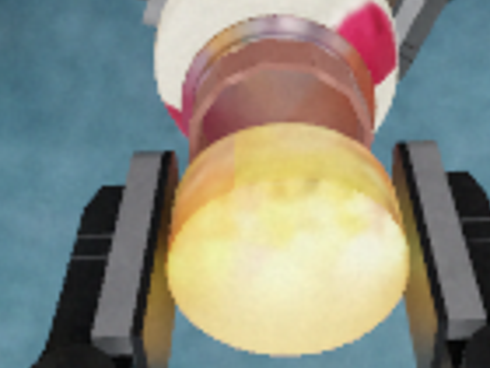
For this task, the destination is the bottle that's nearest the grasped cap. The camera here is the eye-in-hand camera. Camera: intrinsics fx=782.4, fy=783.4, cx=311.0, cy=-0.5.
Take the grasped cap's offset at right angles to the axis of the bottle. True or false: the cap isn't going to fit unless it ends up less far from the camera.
True

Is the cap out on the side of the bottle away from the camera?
Yes

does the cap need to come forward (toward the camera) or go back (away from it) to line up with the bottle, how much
forward, 9.4 mm

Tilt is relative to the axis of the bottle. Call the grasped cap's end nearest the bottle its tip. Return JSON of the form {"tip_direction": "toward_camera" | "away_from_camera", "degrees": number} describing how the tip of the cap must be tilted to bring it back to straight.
{"tip_direction": "away_from_camera", "degrees": 8}

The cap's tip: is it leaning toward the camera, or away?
toward

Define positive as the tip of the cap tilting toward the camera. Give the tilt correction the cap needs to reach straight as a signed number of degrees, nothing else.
-8
